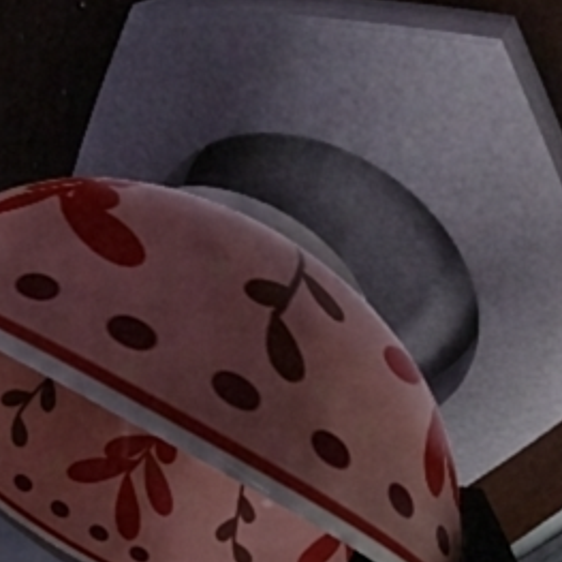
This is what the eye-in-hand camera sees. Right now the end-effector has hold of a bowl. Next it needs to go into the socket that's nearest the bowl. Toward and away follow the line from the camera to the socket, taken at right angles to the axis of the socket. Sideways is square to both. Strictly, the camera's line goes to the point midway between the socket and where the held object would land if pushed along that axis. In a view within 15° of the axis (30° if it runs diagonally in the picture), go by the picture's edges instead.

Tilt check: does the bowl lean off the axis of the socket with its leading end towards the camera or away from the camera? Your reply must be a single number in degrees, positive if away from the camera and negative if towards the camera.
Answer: -9
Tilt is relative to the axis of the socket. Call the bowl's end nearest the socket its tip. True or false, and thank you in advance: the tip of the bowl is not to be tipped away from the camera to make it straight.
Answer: False
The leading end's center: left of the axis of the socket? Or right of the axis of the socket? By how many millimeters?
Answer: Left, 11 mm
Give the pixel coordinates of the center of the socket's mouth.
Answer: (298, 303)
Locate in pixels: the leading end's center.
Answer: (242, 292)
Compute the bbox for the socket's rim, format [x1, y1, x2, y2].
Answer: [147, 133, 478, 430]
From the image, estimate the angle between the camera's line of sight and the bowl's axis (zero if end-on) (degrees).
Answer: 55 degrees
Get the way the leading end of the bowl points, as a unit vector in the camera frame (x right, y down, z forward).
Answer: [0.22, -0.62, 0.75]
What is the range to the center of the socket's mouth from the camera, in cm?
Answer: 14.1 cm
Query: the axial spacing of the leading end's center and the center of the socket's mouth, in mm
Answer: 7 mm
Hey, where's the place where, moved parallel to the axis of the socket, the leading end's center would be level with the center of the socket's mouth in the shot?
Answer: (257, 273)
